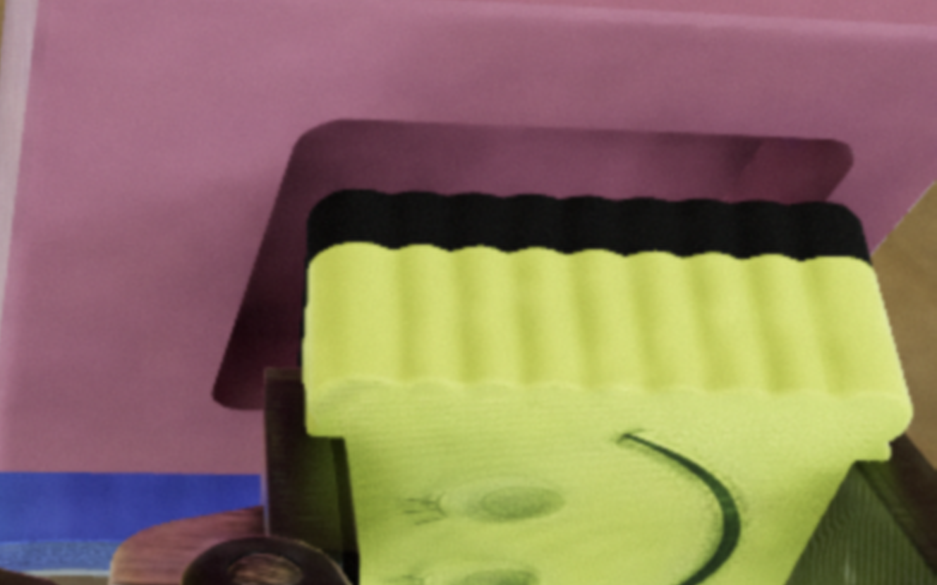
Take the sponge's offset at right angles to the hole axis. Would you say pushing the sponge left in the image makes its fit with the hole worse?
No

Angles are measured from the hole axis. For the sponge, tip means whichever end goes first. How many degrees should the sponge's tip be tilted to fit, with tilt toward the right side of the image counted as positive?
-4.4°

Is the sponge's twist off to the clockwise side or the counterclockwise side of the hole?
counterclockwise

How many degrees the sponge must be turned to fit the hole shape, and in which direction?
9.0° clockwise

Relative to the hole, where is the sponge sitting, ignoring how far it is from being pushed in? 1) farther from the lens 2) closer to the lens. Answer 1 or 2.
2

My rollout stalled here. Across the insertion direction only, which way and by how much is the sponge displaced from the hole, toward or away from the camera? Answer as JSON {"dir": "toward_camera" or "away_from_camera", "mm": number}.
{"dir": "toward_camera", "mm": 2.6}

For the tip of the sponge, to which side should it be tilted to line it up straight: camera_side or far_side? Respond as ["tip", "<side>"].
["tip", "camera_side"]

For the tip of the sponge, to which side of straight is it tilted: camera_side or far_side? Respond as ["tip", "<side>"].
["tip", "far_side"]

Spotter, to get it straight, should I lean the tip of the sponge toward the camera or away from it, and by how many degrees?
Toward the camera, 7.2°
